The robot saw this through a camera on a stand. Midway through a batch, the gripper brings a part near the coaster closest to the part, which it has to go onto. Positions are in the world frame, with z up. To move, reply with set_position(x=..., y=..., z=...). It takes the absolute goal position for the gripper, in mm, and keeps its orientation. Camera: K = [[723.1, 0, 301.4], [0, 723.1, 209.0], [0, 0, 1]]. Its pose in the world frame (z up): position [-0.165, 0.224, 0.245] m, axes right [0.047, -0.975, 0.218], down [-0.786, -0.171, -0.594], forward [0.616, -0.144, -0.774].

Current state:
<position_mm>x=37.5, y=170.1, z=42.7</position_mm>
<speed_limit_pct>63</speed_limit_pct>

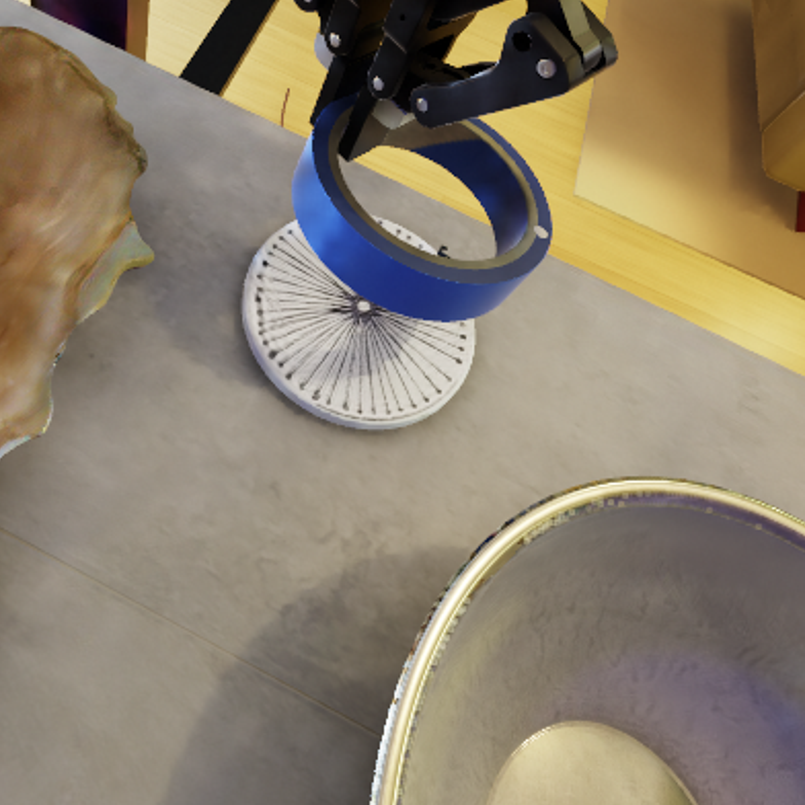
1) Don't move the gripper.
set_position(x=37.5, y=170.1, z=42.7)
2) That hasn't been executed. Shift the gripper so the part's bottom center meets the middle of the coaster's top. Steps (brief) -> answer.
Now at x=37.5, y=170.1, z=42.7
Move by x=-11.2, y=2.9, z=-51.9
x: 37.5 - 11.2 = 26.3
y: 170.1 + 2.9 = 173.0
z: 42.7 - 51.9 = -9.2
Final answer: set_position(x=26.3, y=173.0, z=-9.2)
